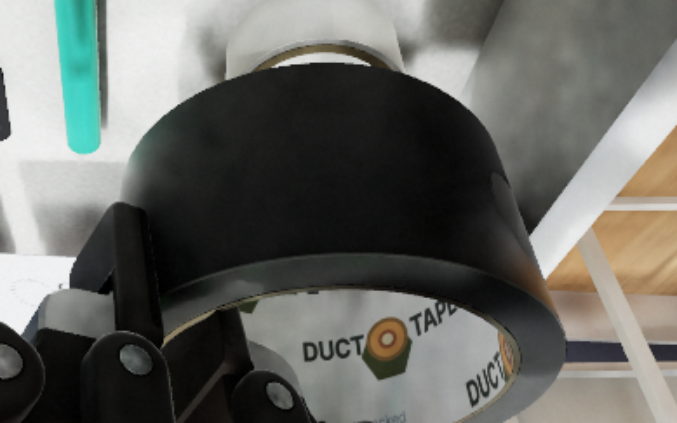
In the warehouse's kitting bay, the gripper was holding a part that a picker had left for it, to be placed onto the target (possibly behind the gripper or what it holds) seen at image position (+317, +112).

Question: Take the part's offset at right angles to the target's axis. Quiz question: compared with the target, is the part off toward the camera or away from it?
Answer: Away from it

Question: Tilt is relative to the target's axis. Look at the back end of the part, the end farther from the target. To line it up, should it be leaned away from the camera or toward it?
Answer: Away

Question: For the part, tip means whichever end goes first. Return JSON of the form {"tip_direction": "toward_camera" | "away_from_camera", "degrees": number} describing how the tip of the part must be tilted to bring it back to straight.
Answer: {"tip_direction": "toward_camera", "degrees": 2}

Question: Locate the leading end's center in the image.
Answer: (308, 207)

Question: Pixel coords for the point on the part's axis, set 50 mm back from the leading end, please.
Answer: (325, 393)

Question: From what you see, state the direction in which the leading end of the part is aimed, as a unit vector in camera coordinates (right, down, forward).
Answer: [-0.01, -0.76, 0.65]

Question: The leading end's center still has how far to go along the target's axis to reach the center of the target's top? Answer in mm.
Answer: 20.1 mm

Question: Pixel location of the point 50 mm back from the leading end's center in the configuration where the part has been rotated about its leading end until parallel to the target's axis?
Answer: (325, 395)

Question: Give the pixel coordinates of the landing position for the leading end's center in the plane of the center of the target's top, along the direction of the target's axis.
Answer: (303, 149)
